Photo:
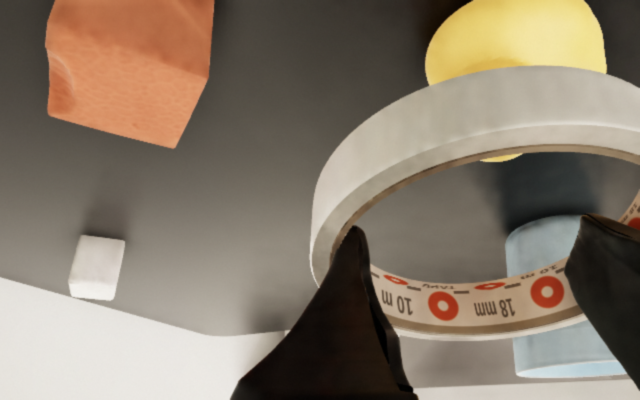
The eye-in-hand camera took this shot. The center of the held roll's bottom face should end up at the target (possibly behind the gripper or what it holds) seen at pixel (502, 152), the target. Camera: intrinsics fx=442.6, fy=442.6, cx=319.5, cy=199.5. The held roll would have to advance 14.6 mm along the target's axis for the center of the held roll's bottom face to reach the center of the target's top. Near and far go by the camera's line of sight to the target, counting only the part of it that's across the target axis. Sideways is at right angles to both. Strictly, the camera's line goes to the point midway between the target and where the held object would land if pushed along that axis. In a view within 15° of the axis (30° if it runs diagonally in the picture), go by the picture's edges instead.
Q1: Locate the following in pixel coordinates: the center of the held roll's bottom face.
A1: (478, 209)
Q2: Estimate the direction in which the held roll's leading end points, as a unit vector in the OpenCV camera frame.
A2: [0.03, -0.76, 0.65]
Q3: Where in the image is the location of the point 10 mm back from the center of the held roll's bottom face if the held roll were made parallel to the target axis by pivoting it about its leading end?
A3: (486, 244)
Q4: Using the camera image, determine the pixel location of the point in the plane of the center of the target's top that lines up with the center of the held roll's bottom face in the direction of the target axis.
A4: (469, 163)
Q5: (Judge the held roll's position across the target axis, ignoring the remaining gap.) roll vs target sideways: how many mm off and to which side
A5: 8.9 mm, left
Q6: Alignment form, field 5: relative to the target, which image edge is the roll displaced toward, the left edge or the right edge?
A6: Left edge
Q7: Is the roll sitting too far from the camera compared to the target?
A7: Yes
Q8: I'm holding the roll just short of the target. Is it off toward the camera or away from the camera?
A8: It's off away from the camera.
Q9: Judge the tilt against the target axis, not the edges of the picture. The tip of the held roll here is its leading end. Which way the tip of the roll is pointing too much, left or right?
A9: It points too much to the left.
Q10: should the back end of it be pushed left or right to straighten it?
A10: left
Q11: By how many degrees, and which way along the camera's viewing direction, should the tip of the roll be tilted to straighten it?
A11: 13.1° toward the camera
